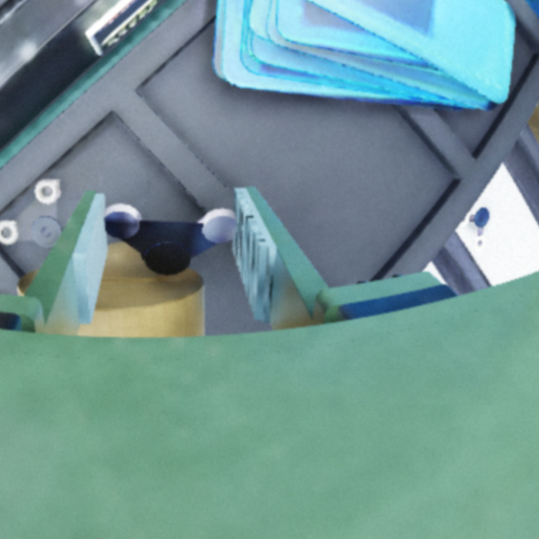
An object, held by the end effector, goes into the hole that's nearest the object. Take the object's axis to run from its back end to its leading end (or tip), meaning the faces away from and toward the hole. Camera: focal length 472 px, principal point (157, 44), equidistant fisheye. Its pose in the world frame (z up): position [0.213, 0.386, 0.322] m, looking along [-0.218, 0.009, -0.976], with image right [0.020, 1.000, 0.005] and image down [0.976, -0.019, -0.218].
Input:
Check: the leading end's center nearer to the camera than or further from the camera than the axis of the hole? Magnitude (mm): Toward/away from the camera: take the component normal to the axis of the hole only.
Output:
Nearer, 5.5 mm
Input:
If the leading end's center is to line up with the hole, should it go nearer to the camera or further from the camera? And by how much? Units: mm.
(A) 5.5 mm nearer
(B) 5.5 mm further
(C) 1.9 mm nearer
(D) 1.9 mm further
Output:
B
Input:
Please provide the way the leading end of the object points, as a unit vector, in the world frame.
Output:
[0.87, -0.08, -0.49]
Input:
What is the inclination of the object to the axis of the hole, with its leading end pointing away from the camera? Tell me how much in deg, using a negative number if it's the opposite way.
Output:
+29
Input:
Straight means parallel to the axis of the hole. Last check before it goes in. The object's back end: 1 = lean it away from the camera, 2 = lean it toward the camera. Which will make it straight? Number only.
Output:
1
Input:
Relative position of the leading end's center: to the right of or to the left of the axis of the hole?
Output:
Right
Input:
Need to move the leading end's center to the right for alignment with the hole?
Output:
No
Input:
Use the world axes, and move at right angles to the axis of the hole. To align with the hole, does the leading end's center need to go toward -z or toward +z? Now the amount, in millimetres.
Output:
-z, 4.5 mm
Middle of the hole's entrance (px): (110, 279)
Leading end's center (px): (166, 274)
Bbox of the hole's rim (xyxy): [52, 276, 169, 280]
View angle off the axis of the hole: 74 degrees
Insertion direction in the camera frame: [0.03, 0.98, -0.22]
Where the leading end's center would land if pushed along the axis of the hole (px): (166, 282)
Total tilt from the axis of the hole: 30 degrees
